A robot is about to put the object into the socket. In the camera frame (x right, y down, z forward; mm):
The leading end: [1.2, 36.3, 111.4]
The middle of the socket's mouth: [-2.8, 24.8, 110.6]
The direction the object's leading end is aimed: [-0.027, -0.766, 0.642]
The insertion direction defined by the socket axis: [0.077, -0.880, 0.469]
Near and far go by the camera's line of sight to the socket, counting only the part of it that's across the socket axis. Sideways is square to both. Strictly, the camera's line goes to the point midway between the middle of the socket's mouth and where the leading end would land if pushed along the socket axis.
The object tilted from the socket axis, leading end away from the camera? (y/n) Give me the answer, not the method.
Yes

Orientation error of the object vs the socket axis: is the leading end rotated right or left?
Left

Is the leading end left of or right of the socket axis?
Right

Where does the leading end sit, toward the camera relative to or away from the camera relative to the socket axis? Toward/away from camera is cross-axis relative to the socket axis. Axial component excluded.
Away
